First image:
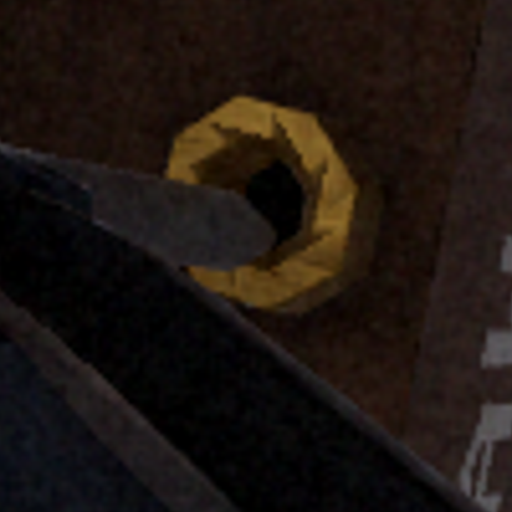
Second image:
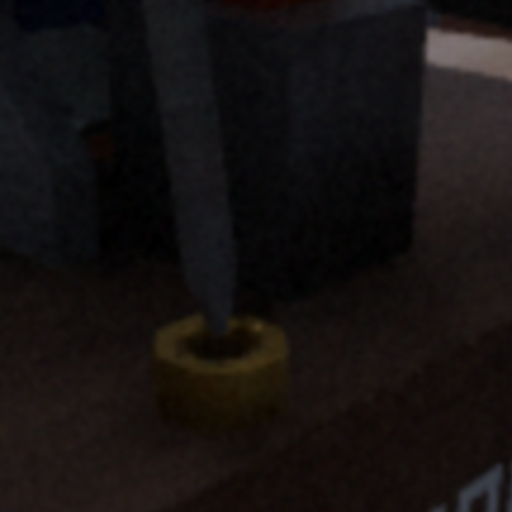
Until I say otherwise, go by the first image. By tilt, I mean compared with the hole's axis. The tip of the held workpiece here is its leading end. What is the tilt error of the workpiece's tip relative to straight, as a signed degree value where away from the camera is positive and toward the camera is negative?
-9°
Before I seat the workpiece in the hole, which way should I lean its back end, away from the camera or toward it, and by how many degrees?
Toward the camera, by 9 degrees.
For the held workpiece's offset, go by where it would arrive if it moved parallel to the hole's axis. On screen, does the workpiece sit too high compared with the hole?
No
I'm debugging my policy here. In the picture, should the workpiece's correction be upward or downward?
Upward
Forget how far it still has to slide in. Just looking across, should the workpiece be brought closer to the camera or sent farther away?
farther away
